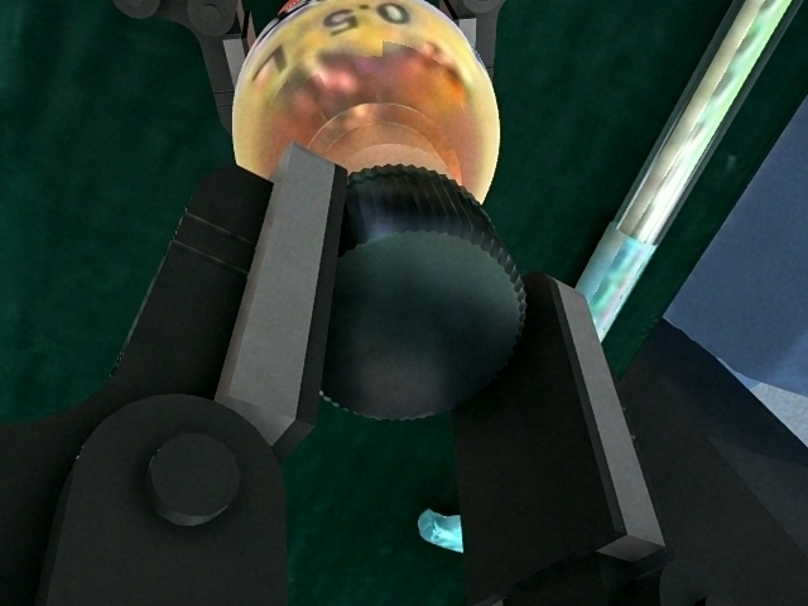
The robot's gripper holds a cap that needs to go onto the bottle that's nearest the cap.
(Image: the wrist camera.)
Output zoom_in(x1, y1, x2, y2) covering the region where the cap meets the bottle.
zoom_in(230, 60, 580, 410)
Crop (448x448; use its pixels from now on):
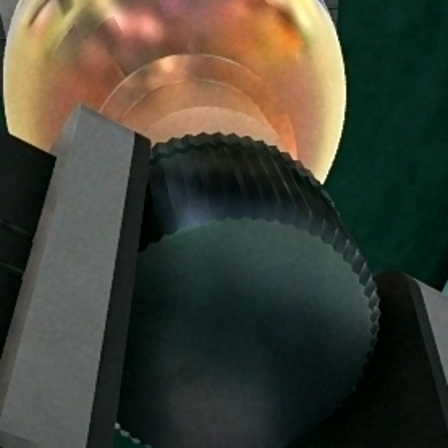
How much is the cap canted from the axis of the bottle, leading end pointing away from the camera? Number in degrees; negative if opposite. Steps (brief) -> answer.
If it were straight, the cap would be seen about 26° from end-on
It's seen about 29° from end-on
Its tail end leans 29 - 26 = 3° away from the camera, so its leading end points towards the camera
Final answer: -3
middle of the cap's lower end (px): [208, 264]
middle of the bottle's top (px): [206, 202]
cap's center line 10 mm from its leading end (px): [220, 311]
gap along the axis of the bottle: 17.8 mm
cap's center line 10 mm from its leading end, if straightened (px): [219, 306]
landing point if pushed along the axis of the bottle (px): [193, 206]
